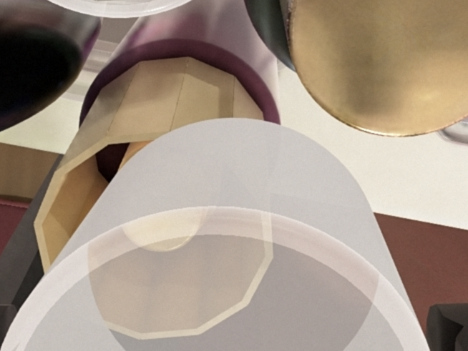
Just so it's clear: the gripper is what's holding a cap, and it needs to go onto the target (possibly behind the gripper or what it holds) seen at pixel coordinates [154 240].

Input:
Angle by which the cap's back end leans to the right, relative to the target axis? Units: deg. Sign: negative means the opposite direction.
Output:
-2.1
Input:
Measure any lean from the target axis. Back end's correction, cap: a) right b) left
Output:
a
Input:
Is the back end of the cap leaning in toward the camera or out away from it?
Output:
toward
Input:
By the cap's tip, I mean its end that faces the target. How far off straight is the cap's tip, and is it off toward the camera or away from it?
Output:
10.1°, away from the camera
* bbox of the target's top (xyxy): [33, 131, 273, 340]
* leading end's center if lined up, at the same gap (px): (147, 271)
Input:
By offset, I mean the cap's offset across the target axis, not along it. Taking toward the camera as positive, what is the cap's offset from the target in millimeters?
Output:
4.1 mm
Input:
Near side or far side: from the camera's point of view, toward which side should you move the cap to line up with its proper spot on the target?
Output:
Far side
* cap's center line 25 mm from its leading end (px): (228, 334)
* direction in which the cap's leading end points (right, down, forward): [0.00, -0.14, 0.99]
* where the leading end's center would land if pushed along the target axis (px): (235, 230)
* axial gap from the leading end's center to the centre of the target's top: 9.7 mm
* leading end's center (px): (234, 260)
